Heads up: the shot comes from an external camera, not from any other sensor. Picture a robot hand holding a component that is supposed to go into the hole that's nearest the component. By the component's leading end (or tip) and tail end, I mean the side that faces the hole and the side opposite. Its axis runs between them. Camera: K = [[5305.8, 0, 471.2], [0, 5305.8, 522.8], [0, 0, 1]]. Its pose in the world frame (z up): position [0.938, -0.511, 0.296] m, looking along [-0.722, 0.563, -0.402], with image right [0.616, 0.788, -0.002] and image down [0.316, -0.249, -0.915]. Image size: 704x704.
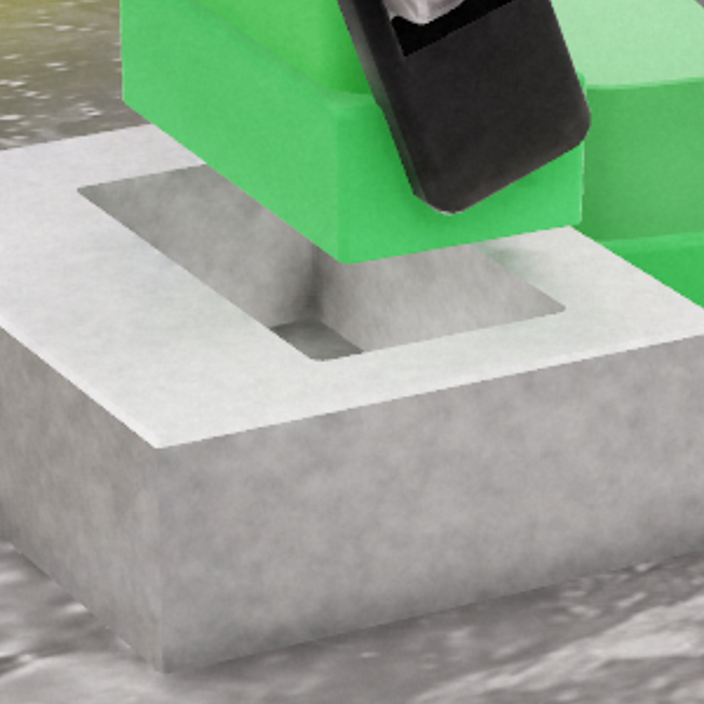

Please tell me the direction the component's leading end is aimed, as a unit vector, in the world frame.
[-0.01, -0.01, -1.00]

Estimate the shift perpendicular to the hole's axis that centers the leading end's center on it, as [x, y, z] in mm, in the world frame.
[5.8, -9.1, 0.0]

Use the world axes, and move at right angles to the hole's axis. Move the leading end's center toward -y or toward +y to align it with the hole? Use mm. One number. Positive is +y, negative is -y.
-9

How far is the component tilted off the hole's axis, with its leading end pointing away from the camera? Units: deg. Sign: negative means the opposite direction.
0

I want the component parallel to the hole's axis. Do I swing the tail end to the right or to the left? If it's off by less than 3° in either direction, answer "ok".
ok

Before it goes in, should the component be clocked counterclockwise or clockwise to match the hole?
counterclockwise

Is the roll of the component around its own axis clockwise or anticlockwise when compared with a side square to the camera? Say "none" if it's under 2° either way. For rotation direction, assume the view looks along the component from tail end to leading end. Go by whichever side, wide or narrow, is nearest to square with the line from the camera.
anticlockwise

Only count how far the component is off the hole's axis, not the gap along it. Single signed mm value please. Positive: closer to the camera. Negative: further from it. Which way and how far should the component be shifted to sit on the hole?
10

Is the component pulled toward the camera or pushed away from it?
pushed
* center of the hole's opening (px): (314, 247)
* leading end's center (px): (345, 160)
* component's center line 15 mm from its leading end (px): (345, 40)
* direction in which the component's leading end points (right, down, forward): [-0.01, 0.91, 0.40]
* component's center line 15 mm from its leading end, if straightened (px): (344, 40)
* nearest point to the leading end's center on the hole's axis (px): (313, 189)
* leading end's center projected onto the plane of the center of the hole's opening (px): (346, 217)
